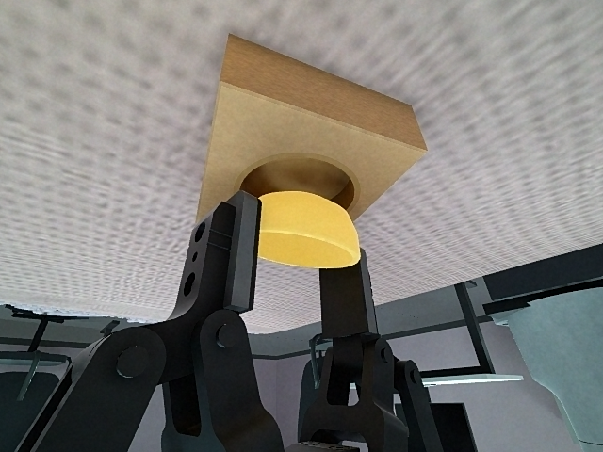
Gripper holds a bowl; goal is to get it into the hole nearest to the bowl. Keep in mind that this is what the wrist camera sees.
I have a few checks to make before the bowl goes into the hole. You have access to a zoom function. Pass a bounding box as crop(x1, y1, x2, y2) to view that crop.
crop(200, 120, 410, 330)
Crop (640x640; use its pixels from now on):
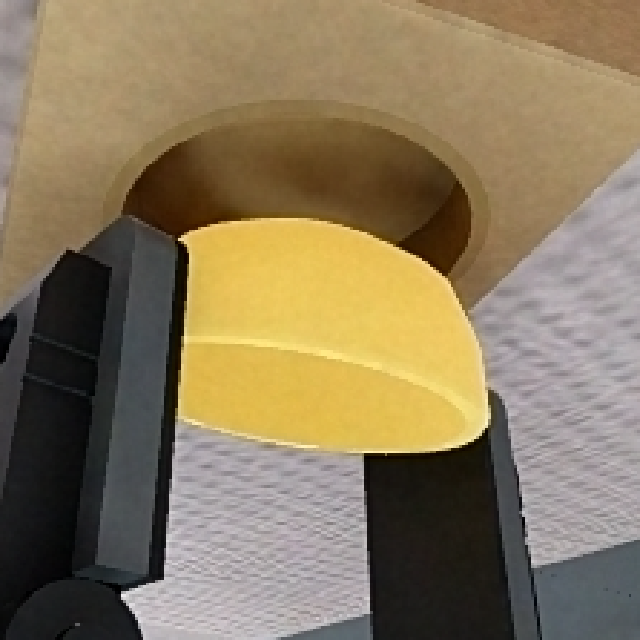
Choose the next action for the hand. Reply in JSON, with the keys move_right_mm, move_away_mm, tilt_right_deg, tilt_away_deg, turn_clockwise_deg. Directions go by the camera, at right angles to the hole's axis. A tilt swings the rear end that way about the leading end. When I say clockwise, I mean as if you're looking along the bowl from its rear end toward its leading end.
{"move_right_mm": -2.2, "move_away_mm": 0.2, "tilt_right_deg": 11, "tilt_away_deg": -11, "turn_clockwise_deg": 0}
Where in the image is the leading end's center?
(313, 264)
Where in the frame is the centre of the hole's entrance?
(296, 240)
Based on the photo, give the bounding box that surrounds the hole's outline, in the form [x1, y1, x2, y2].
[121, 114, 471, 330]
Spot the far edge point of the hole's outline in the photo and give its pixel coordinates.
(300, 329)
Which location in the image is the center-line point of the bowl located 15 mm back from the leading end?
(296, 369)
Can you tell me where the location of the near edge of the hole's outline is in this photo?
(289, 114)
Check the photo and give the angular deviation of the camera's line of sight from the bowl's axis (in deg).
66°
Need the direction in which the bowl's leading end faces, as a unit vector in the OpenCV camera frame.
[0.15, -0.93, 0.35]
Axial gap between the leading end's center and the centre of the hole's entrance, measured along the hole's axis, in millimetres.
4.1 mm
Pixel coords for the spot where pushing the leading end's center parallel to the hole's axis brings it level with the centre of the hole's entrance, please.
(312, 239)
